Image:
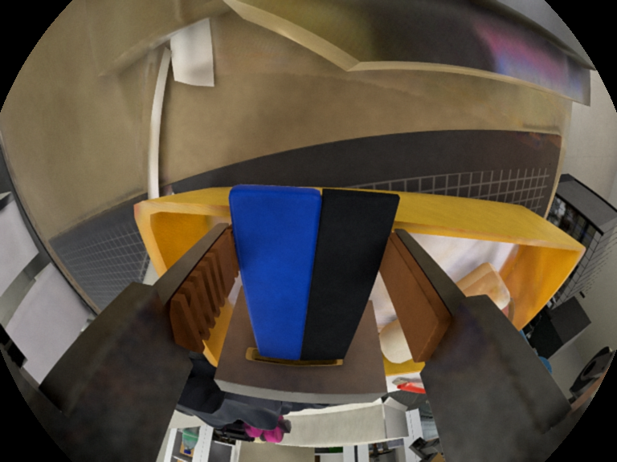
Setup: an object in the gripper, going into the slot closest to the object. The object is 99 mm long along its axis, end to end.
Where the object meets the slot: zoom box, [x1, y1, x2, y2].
[170, 170, 420, 420]
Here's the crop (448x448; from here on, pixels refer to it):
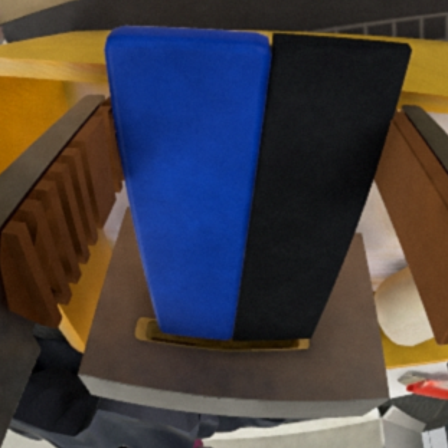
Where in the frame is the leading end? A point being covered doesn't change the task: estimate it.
(237, 334)
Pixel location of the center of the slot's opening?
(223, 339)
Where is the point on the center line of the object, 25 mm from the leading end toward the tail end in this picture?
(242, 297)
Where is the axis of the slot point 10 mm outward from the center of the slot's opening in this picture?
(226, 327)
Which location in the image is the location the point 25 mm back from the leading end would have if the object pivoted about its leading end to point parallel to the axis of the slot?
(248, 298)
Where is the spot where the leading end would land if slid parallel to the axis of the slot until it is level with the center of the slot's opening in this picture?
(235, 339)
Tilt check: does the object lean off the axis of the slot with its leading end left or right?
right
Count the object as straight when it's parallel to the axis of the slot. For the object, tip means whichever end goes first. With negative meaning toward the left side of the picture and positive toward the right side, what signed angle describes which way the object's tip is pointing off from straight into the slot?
+4.0°
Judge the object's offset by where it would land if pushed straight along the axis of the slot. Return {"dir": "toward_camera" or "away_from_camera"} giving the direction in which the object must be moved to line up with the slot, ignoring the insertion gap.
{"dir": "toward_camera"}
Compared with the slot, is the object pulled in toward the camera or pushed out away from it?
Pushed out
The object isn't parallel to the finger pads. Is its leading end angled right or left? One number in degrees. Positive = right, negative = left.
-3.0
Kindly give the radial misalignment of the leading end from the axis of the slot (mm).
4
